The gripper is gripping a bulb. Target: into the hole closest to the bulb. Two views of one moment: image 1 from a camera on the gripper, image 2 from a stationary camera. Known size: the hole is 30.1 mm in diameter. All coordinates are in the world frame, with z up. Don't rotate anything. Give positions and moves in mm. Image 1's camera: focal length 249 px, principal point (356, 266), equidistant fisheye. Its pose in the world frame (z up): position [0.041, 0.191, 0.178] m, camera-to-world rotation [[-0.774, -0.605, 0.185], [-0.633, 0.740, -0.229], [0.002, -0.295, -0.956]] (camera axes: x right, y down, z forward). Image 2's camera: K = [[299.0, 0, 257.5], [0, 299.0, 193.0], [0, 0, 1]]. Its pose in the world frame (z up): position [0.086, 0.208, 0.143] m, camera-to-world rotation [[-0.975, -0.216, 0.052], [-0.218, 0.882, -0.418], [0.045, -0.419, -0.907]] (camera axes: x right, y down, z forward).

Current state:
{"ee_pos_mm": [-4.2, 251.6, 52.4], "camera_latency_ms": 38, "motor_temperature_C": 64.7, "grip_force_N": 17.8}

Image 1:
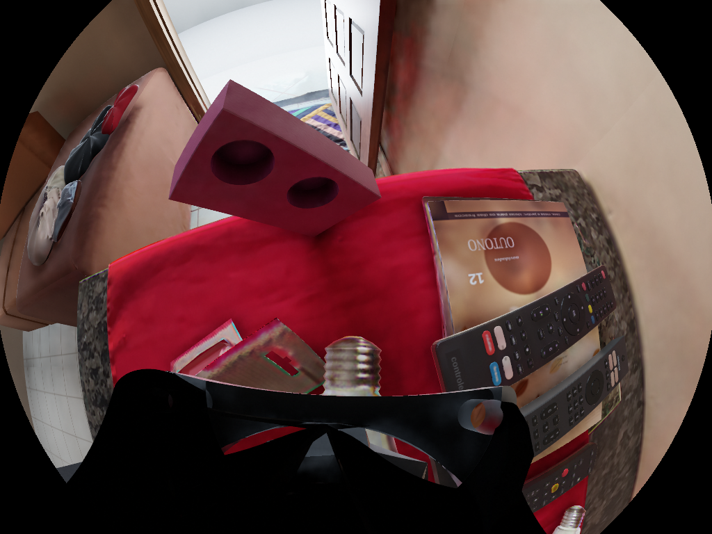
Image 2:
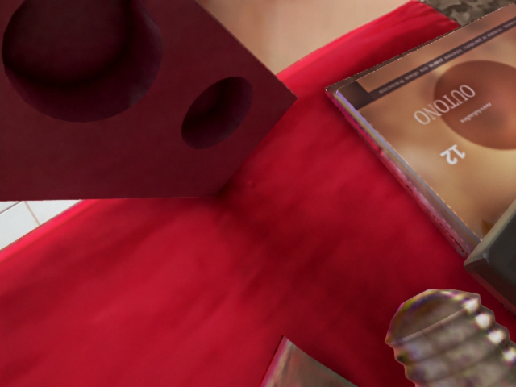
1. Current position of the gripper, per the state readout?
[-4.2, 251.6, 52.4]

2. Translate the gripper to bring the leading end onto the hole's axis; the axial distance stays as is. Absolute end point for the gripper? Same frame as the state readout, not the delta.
[-1.2, 255.5, 52.6]

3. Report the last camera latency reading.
38 ms
